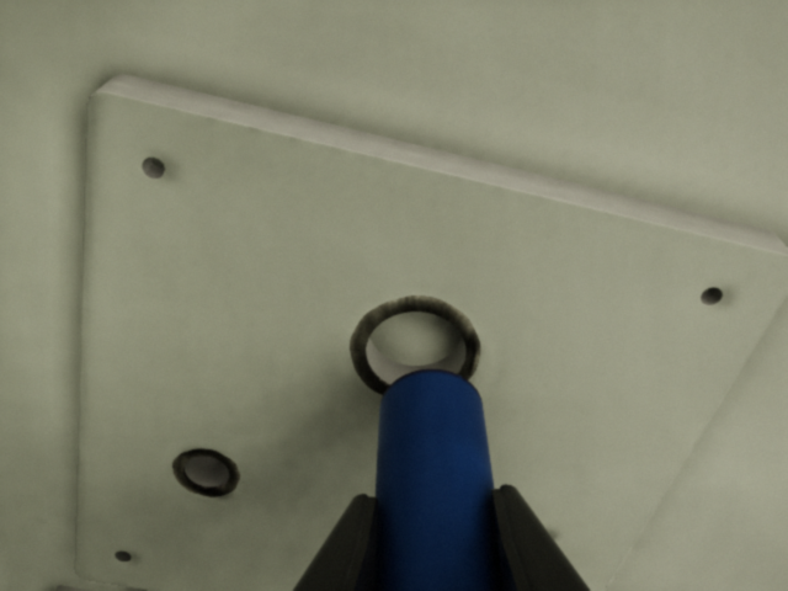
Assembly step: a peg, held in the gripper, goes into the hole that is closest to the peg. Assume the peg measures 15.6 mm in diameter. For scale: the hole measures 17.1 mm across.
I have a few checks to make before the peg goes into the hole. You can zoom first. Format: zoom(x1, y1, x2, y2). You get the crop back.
zoom(90, 101, 580, 591)
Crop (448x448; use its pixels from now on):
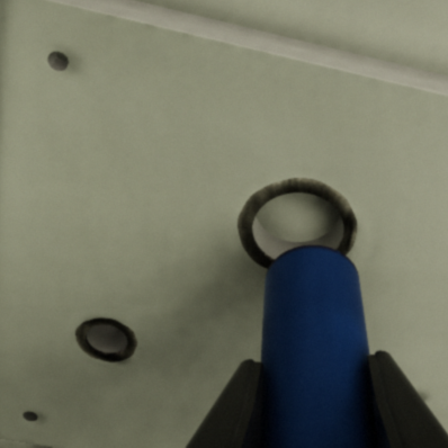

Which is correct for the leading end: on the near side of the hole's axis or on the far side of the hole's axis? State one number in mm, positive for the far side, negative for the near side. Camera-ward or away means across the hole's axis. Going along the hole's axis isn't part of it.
-1.7

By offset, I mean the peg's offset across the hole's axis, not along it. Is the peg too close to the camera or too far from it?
Too close

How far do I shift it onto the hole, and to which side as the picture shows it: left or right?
2.3 mm to the left

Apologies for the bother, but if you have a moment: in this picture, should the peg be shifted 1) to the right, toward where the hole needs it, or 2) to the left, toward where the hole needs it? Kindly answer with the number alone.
2

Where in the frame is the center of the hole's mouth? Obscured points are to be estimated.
[297, 231]

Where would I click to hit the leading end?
[311, 281]

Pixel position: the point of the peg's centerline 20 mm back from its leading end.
[315, 372]

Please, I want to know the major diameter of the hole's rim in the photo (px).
92

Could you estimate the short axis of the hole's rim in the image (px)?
74

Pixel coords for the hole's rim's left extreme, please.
[251, 231]

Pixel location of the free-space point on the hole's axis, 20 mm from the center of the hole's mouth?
[298, 303]

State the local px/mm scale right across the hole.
5.3

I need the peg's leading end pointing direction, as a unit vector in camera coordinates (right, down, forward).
[0.01, -0.51, 0.86]

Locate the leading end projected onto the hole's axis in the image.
[298, 289]

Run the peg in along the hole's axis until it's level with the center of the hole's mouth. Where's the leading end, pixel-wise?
[310, 223]
